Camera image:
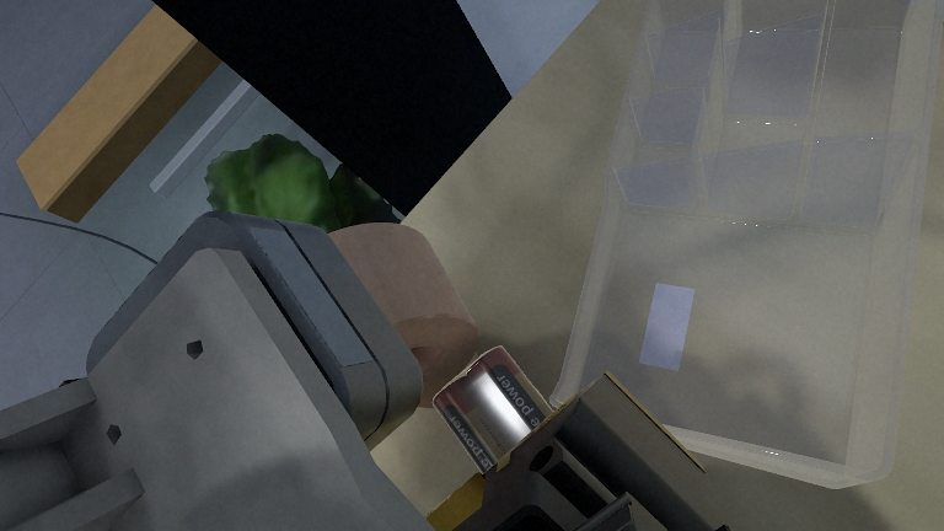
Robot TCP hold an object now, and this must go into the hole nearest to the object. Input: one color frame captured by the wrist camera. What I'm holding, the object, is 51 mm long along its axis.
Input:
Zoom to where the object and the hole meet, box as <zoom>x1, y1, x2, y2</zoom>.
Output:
<zoom>250, 140, 630, 520</zoom>
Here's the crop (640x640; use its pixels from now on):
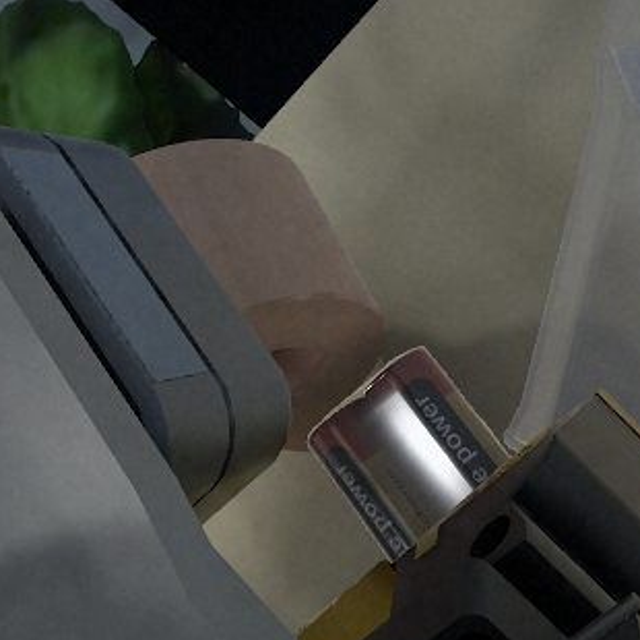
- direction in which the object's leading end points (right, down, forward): [-0.60, -0.75, 0.29]

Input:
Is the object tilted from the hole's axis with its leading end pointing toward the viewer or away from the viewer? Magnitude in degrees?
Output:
11° toward

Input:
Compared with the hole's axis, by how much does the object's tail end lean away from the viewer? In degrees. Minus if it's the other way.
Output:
11

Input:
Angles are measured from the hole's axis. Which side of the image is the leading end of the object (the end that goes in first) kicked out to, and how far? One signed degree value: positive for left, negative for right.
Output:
9°

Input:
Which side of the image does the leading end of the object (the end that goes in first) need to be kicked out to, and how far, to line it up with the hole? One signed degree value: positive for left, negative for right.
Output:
-9°
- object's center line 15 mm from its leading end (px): (410, 454)
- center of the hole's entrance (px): (235, 403)
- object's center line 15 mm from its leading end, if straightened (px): (398, 458)
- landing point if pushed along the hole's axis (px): (350, 367)

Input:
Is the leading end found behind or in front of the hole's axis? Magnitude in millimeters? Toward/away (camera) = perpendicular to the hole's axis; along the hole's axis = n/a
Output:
9.4 mm behind

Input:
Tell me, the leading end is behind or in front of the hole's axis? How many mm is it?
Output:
9.4 mm behind
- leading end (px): (361, 387)
